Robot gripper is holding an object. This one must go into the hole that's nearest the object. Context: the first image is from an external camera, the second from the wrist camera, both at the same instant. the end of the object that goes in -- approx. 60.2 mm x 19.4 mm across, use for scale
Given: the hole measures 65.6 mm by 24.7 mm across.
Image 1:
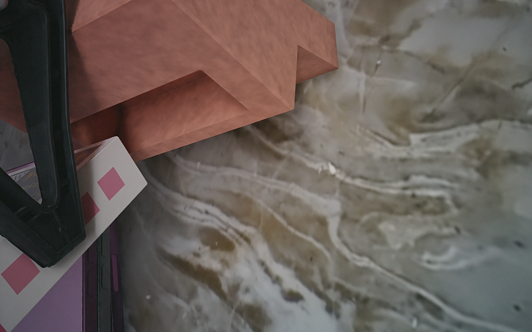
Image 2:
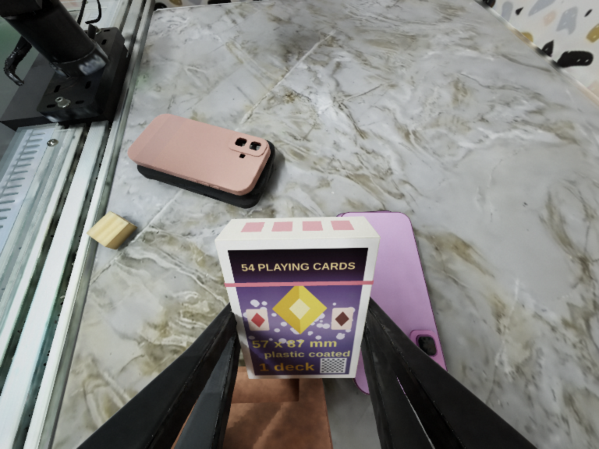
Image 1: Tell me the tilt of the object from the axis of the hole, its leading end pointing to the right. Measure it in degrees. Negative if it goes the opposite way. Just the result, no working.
24

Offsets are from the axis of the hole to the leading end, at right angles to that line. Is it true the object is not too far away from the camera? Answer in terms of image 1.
No

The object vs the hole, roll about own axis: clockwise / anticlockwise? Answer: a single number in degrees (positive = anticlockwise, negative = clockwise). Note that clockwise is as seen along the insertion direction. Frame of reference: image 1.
-1

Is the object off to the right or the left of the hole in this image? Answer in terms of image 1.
The left

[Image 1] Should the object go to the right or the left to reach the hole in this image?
The right

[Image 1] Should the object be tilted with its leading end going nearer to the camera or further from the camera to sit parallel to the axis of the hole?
Nearer

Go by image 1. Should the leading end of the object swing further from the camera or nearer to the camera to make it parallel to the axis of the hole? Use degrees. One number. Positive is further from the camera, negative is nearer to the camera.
-19

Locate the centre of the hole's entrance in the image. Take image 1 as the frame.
(150,120)

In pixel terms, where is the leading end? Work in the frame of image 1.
(73,178)

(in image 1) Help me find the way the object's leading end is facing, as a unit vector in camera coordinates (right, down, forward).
[0.36, -0.53, 0.77]

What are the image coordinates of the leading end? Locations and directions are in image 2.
(301,360)

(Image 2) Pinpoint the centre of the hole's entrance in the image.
(244,385)

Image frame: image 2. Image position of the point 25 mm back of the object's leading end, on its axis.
(300,333)

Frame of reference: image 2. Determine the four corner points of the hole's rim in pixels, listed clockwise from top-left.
(201,373), (299,370), (299,401), (177,405)

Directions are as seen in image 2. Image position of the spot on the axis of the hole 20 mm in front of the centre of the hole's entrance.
(244,350)

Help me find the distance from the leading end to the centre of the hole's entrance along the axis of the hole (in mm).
14 mm

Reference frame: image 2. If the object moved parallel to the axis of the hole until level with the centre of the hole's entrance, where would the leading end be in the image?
(302,384)

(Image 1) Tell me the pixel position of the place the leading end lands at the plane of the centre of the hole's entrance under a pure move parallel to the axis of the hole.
(82,145)

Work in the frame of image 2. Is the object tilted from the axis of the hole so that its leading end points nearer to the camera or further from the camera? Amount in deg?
Further, 30°

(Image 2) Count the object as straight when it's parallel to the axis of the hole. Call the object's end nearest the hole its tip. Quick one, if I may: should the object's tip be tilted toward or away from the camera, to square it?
Toward
